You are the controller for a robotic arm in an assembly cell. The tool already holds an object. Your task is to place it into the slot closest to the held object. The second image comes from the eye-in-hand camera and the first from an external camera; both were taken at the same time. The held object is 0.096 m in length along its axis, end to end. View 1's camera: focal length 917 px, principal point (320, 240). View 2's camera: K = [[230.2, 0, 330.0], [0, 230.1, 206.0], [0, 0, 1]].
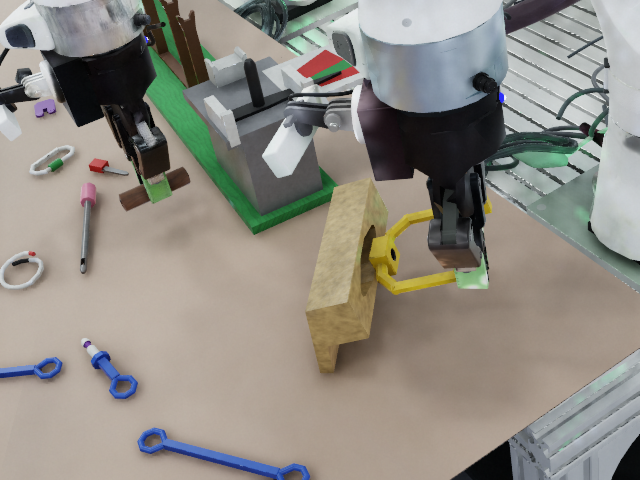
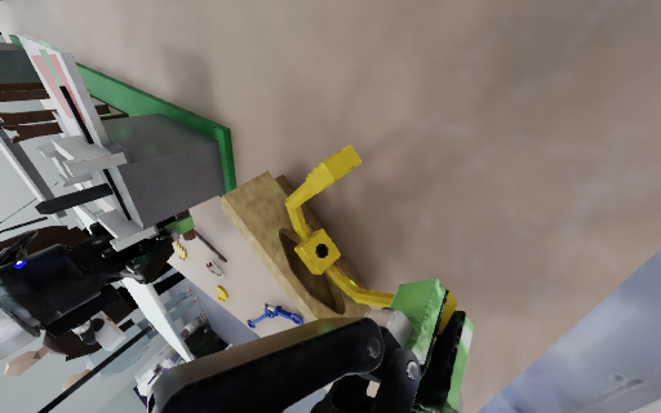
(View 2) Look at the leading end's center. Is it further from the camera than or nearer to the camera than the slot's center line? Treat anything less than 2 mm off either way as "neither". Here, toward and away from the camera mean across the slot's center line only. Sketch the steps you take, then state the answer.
View 2: leading end at (313, 252), slot at (312, 271)
View 1: leading end at (375, 258), slot at (368, 259)
Let g be the gap along the axis, d the offset away from view 2's camera, and s the offset downward in view 2
s ≈ -14.7 mm
In view 2 it looks 1.5 mm out along the axis: 0.37 g + 0.93 d + 0.1 s = 1.5
In view 1 it looks 6.1 mm out along the axis: 0.94 g + 0.05 d - 0.34 s = 6.1
Solving: g = 1.0 mm, d = 2.8 mm
Final answer: Further

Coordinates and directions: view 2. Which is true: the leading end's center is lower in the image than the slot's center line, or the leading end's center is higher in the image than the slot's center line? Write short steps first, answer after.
Leading end at (313, 252), slot at (312, 271)
Gap along the axis ≈ 1.0 mm
Pushed straight in, it lands at (313, 252)
Its miss has a component of 18.7 px toward the top of the picture
Scale that way ≈ 1.27 px/mm
Offset = 18.7 / 1.27 = 14.7 mm
Final answer: Higher

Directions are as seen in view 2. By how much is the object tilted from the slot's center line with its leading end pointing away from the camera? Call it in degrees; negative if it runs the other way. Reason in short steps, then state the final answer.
If it were straight, the object would be seen about 22° from end-on
It's seen about 23° from end-on
Its tail end leans 23 - 22 = 1° further from the camera, so its leading end points nearer to the camera
Final answer: -1
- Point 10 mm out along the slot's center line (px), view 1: (379, 256)
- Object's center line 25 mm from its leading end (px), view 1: (403, 252)
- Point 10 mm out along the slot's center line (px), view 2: (317, 271)
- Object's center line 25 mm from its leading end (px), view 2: (327, 250)
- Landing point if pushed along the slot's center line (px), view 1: (374, 258)

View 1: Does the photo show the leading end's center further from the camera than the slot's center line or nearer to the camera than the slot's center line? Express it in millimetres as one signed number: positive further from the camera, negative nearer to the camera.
15.0
